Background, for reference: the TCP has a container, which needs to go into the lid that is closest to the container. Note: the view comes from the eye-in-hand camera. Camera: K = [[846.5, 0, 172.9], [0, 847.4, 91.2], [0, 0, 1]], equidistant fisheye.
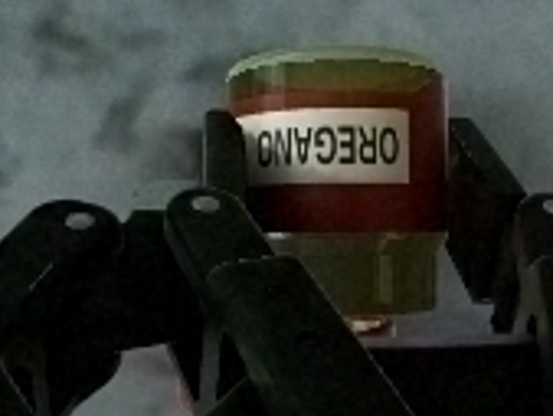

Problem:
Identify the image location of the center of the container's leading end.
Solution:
(336, 309)
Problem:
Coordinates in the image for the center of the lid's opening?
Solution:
(284, 331)
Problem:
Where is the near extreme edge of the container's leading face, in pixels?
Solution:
(340, 317)
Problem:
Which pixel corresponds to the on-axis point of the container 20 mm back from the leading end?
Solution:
(336, 208)
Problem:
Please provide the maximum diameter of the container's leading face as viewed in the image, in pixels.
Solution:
202
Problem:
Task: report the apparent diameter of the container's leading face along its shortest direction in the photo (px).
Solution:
16
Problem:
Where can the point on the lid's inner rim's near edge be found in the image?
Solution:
(281, 345)
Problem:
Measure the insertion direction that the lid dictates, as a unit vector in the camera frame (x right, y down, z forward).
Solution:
[0.10, 0.98, -0.17]
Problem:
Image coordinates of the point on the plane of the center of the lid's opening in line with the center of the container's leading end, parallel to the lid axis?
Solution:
(337, 325)
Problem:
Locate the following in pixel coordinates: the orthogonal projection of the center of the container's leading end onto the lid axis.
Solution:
(282, 315)
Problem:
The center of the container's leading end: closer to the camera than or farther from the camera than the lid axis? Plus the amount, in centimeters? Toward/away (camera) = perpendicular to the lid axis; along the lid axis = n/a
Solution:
Hard to tell from this view: probably between 0.9 cm closer and 1.3 cm farther. A closer look or another angle would help.
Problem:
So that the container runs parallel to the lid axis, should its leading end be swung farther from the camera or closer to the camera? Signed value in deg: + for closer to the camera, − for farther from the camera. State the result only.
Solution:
-1
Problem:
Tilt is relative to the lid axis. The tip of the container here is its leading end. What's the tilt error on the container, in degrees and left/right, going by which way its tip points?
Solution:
6° left
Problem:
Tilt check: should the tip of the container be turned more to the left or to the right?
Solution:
right
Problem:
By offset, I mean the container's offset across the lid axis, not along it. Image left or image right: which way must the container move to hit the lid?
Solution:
Image left
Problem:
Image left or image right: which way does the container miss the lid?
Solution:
Image right
